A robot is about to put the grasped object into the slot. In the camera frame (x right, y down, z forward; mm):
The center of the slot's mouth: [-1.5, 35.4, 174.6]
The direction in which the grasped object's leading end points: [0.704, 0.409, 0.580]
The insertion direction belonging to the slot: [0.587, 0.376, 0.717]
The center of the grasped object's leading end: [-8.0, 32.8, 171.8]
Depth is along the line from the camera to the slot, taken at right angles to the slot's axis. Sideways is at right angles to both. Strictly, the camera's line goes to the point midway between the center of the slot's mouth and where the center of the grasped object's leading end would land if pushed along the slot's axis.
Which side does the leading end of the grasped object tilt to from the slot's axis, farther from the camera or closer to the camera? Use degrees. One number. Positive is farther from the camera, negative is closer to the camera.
-10

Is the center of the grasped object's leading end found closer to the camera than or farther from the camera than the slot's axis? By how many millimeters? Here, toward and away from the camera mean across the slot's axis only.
farther, 3.3 mm

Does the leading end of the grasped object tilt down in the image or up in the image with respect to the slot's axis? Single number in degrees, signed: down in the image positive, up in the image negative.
1
